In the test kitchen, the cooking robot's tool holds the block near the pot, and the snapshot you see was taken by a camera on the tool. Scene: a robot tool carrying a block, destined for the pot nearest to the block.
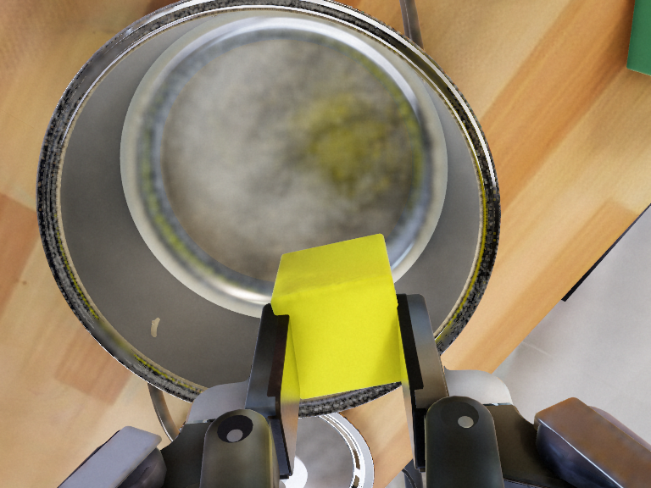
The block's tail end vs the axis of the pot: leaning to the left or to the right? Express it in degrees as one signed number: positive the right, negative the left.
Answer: -1
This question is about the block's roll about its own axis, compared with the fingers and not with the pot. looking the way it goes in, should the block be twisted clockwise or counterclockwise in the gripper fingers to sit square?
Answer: clockwise
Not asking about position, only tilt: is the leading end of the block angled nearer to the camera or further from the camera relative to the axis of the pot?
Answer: further
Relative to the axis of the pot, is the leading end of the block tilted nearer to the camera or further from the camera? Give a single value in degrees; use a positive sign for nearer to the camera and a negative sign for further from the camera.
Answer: -3
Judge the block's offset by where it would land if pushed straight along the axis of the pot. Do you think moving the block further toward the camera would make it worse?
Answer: No
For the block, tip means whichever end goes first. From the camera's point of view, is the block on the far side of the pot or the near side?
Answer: The far side
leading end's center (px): (342, 288)
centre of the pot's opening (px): (269, 236)
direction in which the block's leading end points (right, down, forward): [0.02, -0.37, 0.93]
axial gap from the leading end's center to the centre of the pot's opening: 3.4 mm
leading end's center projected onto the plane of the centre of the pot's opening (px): (342, 283)
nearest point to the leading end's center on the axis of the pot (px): (268, 241)
